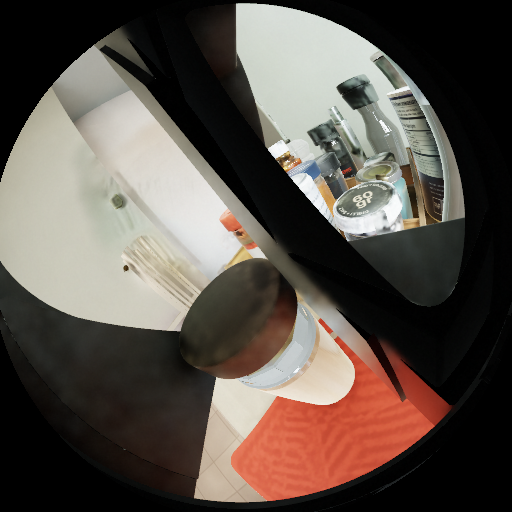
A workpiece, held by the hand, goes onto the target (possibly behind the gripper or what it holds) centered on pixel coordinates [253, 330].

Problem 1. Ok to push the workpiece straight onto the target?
Yes. It's lined up and straight, so slide it straight on.

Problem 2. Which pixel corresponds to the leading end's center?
(241, 321)

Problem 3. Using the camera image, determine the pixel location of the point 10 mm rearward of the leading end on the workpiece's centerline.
(225, 308)

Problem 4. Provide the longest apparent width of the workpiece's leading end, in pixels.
121

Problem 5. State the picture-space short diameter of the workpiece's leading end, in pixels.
78

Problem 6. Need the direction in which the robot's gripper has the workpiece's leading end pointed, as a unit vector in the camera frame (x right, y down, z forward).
[0.59, 0.68, 0.43]

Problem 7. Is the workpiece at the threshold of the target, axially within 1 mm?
no

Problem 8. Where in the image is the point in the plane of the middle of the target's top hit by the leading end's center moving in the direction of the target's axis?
(252, 329)
